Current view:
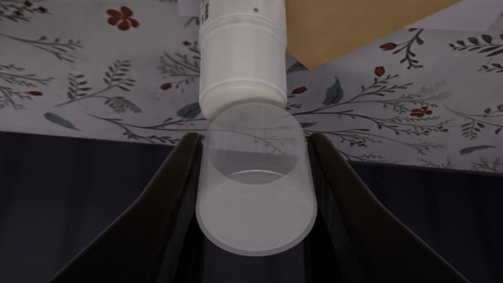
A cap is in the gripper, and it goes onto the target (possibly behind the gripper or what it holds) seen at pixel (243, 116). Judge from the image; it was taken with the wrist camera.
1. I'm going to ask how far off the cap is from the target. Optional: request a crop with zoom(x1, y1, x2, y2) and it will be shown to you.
zoom(80, 30, 320, 270)
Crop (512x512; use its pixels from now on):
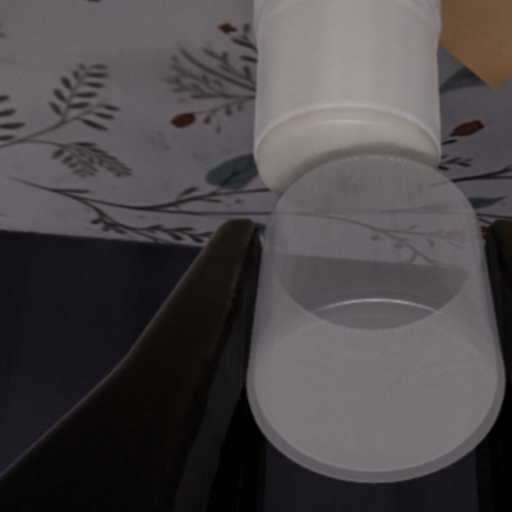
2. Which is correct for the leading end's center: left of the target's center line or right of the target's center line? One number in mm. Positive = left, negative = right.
-3.0
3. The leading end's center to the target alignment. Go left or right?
left
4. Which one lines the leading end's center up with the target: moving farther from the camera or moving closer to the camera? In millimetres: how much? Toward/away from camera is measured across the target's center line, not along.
closer, 0.4 mm
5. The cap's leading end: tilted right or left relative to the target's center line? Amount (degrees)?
right, 0.2 degrees
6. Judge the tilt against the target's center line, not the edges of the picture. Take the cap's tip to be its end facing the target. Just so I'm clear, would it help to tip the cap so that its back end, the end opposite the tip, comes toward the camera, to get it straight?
No
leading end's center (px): (372,249)
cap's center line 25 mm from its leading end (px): (376,396)
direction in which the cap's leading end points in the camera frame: [-0.01, -0.56, 0.83]
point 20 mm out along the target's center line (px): (348,338)
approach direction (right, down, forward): [-0.01, -0.89, 0.45]
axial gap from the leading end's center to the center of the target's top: 8.6 mm
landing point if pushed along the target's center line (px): (371,186)
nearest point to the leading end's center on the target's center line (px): (348,248)
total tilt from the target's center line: 29.4 degrees
